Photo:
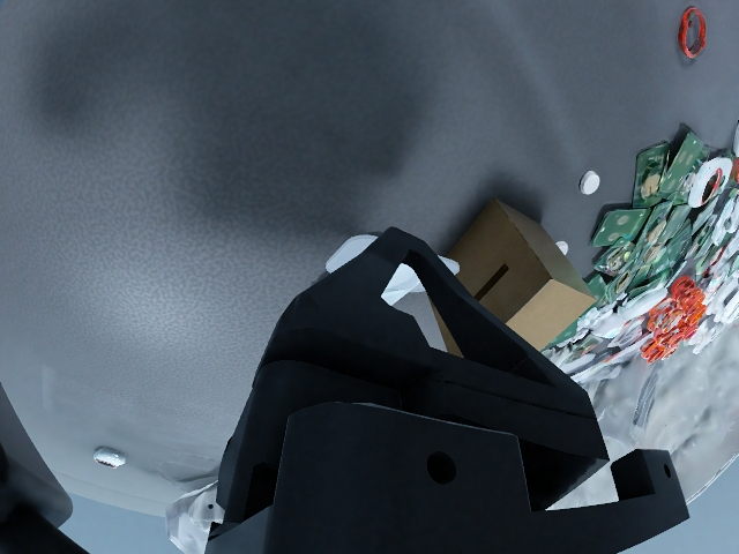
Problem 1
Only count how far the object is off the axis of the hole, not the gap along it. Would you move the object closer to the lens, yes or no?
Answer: Yes

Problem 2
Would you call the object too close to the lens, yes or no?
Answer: No

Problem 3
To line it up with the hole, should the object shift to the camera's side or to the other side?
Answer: the camera's side

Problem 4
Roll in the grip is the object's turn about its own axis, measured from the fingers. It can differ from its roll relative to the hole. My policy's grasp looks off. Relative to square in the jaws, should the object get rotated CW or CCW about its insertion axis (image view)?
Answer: CCW

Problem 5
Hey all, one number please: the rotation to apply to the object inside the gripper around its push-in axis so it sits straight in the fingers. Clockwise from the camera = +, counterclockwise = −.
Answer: -22°

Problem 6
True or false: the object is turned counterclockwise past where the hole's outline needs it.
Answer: False

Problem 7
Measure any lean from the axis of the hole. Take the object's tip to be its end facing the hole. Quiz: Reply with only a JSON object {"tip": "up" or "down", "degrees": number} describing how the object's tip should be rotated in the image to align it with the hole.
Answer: {"tip": "down", "degrees": 2}
